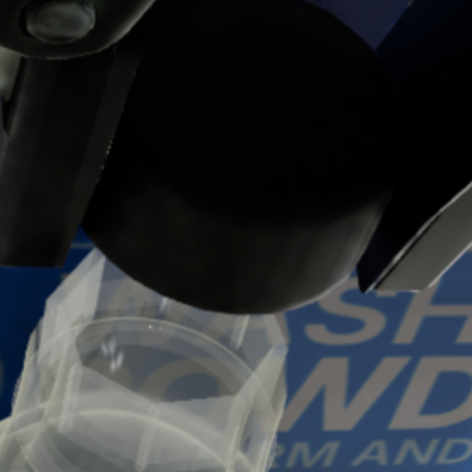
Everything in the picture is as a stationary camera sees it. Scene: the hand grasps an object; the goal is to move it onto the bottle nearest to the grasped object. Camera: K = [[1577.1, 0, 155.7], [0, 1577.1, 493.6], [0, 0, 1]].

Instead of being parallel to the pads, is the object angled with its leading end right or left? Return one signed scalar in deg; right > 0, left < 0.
+1
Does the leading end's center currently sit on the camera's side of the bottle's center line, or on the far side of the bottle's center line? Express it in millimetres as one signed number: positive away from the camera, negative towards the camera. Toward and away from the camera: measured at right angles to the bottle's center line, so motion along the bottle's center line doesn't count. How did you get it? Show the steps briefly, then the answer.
Leading end at [217, 188], bottle at [167, 322]
Gap along the axis ≈ 15.5 mm
Pushed straight on, it lands at [186, 302]
Its miss has a component of 24.2 px away from the camera
Scale that way ≈ 6.98 px/mm
Offset = 24.2 / 6.98 = 3.5 mm
Final answer: +3.5
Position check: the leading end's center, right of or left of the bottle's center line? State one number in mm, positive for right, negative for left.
+1.4
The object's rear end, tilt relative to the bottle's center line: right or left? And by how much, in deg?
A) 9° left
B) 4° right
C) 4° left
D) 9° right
B
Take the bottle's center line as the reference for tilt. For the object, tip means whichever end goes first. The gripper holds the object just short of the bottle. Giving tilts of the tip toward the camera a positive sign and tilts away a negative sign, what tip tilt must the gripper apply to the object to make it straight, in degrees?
+6°
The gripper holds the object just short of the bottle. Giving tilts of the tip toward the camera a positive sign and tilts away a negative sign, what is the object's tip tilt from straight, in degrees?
-6°
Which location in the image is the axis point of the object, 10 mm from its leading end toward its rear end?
[246, 113]
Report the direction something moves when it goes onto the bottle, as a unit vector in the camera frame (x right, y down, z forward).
[-0.17, 0.60, 0.78]
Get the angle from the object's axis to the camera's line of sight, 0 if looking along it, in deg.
44°
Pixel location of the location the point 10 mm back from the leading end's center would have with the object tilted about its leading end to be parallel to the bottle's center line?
[240, 103]
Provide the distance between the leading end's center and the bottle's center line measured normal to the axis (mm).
3.7 mm
